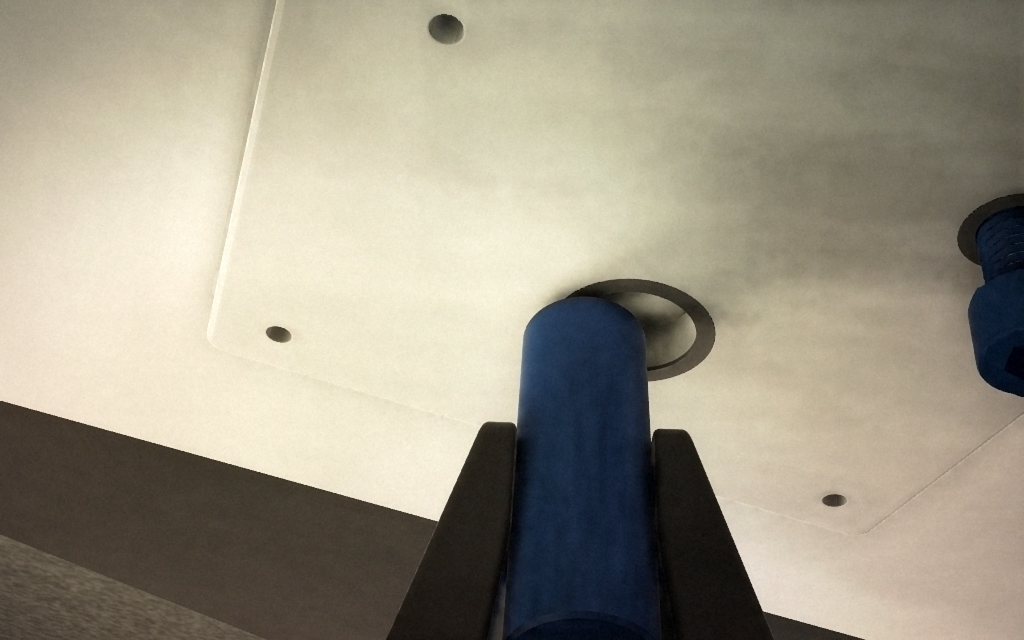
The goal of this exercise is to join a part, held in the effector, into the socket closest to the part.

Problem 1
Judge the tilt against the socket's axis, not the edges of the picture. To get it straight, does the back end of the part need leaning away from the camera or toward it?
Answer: Away from the camera

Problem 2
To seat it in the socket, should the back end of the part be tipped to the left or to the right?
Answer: left

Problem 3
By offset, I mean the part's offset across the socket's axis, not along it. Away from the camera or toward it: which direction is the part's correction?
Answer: Away from the camera.

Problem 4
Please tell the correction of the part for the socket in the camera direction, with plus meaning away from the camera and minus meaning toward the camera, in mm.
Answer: +1 mm

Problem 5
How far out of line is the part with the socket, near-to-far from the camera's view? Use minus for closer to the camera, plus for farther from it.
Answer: -1 mm

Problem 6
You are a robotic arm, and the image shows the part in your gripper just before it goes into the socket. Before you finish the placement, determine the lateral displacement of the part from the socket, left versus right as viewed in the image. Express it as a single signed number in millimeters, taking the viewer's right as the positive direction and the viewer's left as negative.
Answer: -6 mm

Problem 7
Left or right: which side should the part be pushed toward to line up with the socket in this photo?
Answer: right
